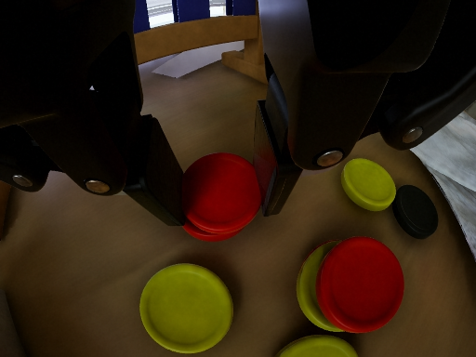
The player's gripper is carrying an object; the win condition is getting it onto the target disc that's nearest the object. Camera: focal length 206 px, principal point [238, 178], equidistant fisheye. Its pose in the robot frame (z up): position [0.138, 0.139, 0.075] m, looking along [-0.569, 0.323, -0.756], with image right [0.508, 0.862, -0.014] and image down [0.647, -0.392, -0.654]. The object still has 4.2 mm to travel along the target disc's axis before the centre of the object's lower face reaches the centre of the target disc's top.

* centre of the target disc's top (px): [213, 200]
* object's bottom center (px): [221, 193]
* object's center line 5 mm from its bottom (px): [220, 189]
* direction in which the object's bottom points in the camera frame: [0.01, 0.42, 0.91]
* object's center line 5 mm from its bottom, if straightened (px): [220, 185]
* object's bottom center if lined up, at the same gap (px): [211, 194]
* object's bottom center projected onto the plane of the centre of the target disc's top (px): [222, 200]

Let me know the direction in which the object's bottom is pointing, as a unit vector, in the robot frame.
[-0.24, 0.14, -0.96]

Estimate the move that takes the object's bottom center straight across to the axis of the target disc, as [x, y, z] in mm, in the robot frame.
[-1.5, -3.3, 0.0]

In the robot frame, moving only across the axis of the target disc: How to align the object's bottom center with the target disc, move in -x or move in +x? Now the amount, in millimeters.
-x, 1.5 mm

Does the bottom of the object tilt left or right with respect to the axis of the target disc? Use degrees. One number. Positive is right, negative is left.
+2.7

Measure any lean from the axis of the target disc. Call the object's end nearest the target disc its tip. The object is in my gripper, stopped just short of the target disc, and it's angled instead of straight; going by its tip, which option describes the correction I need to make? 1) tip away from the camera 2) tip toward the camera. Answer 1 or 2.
2

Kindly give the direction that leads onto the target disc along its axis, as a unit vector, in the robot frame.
[0.00, 0.00, -1.00]
